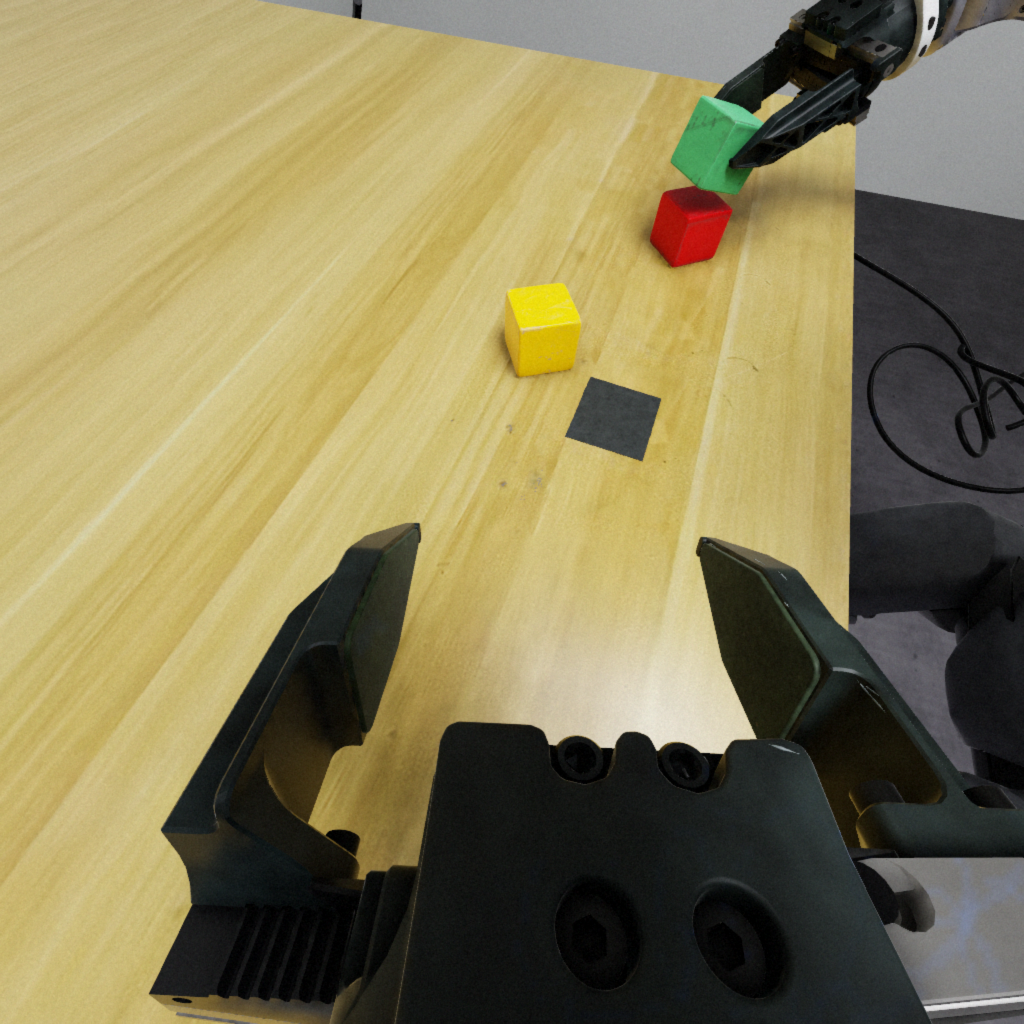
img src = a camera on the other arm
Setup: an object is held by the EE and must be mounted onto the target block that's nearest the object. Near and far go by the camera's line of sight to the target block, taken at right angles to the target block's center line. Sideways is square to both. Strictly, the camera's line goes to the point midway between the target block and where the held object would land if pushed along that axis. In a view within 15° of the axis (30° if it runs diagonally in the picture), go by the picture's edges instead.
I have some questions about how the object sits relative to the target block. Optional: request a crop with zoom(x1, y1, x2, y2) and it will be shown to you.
zoom(610, 70, 790, 250)
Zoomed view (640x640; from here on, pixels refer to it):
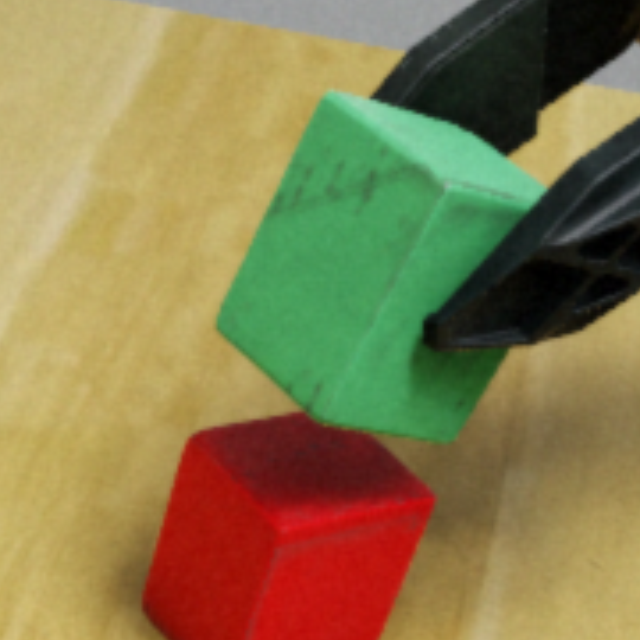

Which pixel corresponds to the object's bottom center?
(330, 388)

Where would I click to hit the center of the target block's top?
(312, 461)

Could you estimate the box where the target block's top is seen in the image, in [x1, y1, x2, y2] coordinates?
[185, 399, 443, 528]

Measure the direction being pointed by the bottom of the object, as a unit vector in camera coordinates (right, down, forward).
[-0.28, 0.56, 0.78]

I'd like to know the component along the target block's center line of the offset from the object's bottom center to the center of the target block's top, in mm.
17.0 mm

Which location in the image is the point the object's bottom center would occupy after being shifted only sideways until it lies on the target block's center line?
(342, 374)

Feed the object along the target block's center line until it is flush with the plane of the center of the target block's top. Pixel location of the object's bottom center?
(300, 475)

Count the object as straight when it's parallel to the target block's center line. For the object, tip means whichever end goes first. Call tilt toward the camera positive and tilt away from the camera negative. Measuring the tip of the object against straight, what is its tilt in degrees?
+11°

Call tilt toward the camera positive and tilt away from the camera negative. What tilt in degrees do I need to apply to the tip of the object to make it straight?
-11°

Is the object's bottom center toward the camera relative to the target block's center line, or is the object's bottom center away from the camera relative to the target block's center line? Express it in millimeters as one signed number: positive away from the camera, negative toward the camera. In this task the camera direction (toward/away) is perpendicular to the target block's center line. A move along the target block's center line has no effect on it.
-6.4

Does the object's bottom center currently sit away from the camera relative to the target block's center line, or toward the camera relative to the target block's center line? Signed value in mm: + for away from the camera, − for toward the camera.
-6.4

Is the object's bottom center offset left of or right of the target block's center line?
Left

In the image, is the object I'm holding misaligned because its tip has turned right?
No

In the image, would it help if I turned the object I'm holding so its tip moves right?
Yes
